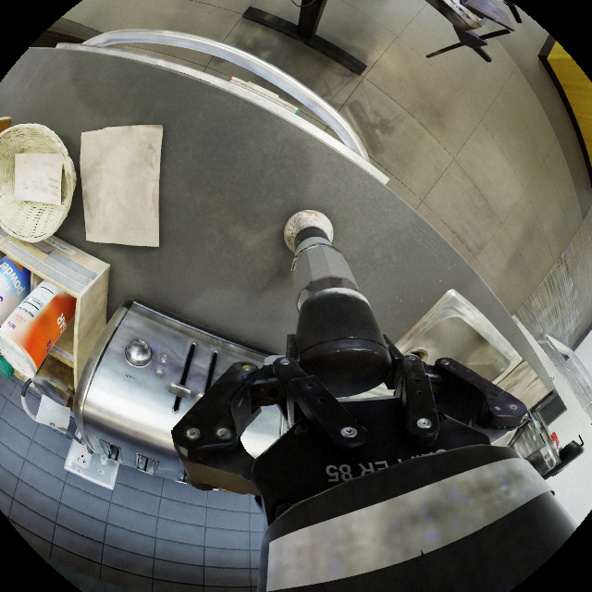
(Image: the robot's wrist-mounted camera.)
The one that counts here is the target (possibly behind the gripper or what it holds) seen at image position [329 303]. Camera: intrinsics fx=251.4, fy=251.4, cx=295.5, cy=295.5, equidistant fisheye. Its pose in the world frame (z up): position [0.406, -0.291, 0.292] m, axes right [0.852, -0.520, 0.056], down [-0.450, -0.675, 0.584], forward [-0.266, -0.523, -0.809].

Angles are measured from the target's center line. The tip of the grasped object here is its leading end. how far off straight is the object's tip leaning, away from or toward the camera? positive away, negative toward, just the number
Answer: -6°

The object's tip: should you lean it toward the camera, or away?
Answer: away

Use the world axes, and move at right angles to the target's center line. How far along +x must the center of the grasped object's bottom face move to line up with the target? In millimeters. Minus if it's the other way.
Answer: -2.0

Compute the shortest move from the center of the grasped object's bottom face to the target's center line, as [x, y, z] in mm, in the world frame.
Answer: [-2.0, 0.4, 0.0]

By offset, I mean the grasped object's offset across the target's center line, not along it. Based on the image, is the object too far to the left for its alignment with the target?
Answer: No

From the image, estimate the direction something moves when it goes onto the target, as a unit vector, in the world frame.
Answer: [0.00, 0.00, -1.00]

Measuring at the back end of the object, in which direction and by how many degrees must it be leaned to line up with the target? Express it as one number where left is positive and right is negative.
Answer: -6°

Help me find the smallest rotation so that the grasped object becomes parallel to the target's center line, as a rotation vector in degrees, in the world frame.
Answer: [-5, 7, 0]

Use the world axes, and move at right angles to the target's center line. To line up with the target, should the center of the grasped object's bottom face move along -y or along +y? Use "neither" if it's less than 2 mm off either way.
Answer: neither
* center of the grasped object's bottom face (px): (334, 313)
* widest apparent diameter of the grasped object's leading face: 71 px
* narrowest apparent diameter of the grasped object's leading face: 48 px
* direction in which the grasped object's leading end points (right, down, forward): [0.01, -0.69, 0.72]
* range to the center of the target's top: 18.7 cm
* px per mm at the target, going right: 1.3
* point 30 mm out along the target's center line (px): (336, 331)
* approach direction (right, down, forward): [-0.06, -0.58, 0.81]
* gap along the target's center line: 12.2 mm
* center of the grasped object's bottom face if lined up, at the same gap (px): (331, 314)
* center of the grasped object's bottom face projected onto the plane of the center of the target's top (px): (331, 302)
